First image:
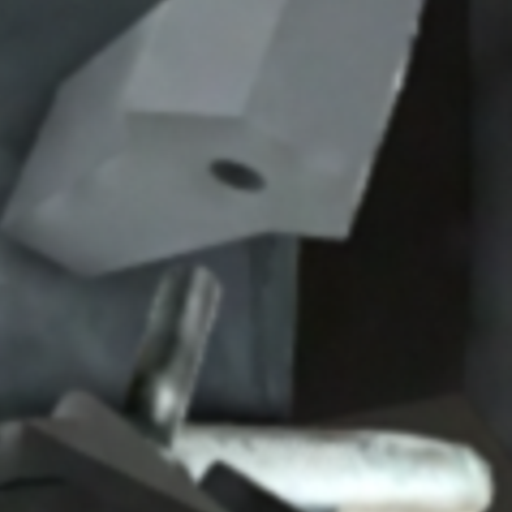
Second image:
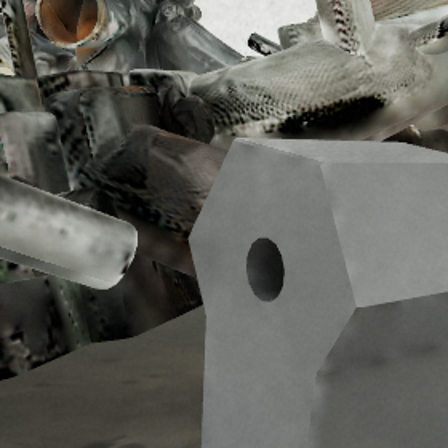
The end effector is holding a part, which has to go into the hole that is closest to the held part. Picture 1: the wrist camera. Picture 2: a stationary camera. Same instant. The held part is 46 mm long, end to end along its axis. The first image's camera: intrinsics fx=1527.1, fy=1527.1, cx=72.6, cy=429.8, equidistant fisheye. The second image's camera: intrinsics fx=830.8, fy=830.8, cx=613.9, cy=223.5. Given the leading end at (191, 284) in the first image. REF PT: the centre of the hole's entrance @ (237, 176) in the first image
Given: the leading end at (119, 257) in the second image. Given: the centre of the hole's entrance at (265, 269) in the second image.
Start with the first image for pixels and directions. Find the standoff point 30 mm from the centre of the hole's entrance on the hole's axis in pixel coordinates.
(162, 368)

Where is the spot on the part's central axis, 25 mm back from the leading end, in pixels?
(148, 424)

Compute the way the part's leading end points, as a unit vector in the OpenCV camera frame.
[0.26, -0.75, 0.60]

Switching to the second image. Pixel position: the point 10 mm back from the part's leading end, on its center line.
(30, 227)

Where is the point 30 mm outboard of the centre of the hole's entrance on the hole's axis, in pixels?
(15, 299)

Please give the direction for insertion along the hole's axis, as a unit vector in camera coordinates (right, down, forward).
[0.54, -0.06, 0.84]

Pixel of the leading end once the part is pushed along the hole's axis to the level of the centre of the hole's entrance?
(259, 245)

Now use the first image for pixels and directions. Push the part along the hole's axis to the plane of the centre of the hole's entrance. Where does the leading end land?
(238, 165)

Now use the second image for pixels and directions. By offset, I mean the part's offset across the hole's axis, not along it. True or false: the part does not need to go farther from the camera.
True

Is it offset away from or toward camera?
Away

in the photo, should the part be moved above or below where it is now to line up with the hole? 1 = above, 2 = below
2

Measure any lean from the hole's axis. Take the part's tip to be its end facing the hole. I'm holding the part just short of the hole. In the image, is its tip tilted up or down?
Down

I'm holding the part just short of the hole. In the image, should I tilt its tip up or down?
Up
